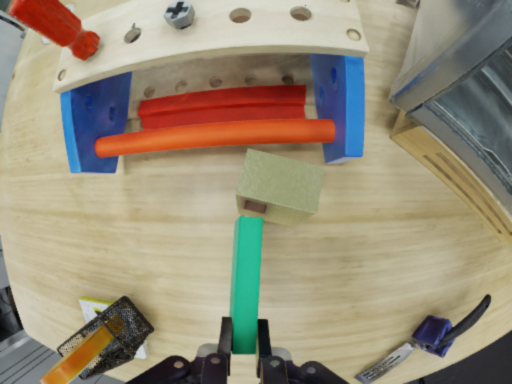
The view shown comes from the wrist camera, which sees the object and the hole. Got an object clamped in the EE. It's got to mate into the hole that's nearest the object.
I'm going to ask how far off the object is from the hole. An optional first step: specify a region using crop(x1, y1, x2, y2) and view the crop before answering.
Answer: crop(80, 134, 330, 384)
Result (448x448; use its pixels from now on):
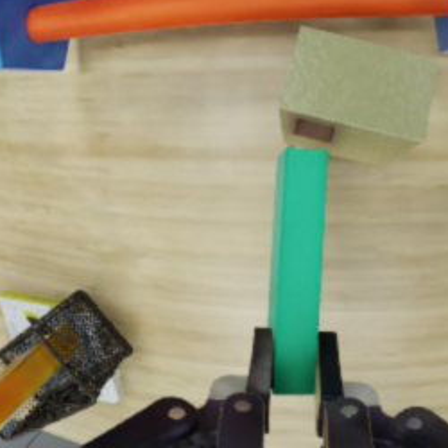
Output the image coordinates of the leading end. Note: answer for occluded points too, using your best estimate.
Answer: (300, 153)
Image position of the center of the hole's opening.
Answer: (312, 130)
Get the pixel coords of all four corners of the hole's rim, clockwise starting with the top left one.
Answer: (292, 116), (336, 126), (329, 142), (293, 133)
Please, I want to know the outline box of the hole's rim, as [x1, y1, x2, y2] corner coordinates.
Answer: [292, 116, 336, 142]
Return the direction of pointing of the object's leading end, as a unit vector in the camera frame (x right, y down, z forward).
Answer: [0.05, -0.96, 0.26]
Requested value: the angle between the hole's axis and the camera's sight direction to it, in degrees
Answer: 78
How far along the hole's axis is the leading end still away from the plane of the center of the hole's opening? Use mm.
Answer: 10.1 mm
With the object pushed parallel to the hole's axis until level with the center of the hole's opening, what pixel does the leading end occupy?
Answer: (306, 128)
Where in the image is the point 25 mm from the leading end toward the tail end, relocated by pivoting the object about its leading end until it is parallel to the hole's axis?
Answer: (284, 217)
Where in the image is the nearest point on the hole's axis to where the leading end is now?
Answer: (306, 155)
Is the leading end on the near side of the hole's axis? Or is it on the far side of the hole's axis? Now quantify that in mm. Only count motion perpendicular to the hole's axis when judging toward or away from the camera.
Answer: Unclear from this view: somewhere between 3.0 mm to the near side and 11.0 mm to the far side. A closer look or another angle would help.
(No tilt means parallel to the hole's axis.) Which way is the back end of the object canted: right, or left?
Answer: It's canted right.
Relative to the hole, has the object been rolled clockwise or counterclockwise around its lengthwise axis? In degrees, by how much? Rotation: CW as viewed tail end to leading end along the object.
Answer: 9° clockwise
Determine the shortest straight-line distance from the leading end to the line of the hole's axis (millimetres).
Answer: 2.4
